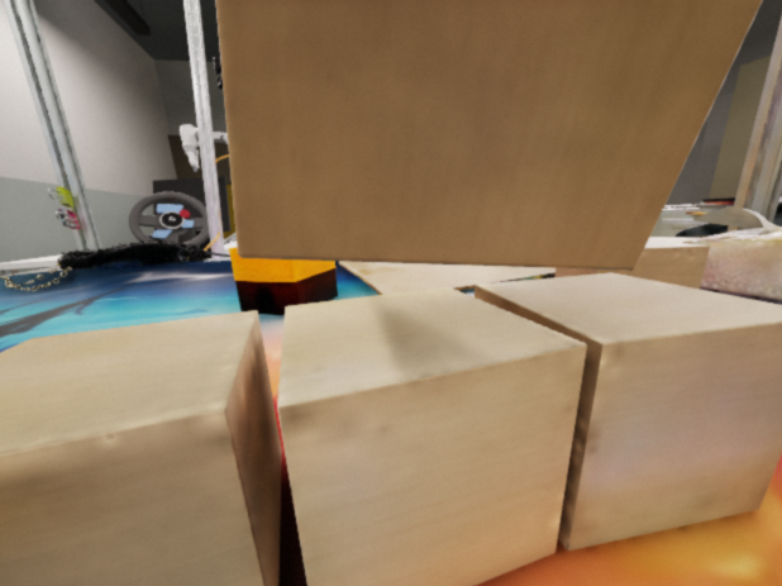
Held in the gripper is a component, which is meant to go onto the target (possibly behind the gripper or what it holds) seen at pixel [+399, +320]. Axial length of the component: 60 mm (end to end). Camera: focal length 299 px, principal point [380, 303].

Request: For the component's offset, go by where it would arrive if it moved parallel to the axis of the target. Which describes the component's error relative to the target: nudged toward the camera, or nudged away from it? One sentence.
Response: It's nudged toward the camera.
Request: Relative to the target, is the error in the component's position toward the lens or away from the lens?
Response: Toward the lens
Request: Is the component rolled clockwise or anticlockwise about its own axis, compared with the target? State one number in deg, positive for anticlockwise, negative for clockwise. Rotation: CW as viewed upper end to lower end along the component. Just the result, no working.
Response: -1
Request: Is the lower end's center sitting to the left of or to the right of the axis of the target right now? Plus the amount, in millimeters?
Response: right, 2.2 mm
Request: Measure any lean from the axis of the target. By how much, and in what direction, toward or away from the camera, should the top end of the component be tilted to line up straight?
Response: 8° away from the camera
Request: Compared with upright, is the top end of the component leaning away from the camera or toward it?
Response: toward
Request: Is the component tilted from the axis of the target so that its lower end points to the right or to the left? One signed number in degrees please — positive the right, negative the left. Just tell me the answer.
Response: -10
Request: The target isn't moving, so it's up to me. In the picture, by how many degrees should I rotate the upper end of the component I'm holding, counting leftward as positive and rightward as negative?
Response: 10°
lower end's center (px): [406, 225]
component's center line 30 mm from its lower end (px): [431, 50]
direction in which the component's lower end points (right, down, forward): [-0.11, 0.91, 0.41]
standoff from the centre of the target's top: 24.4 mm
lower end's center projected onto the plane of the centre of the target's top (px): [409, 330]
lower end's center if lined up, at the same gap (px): [396, 224]
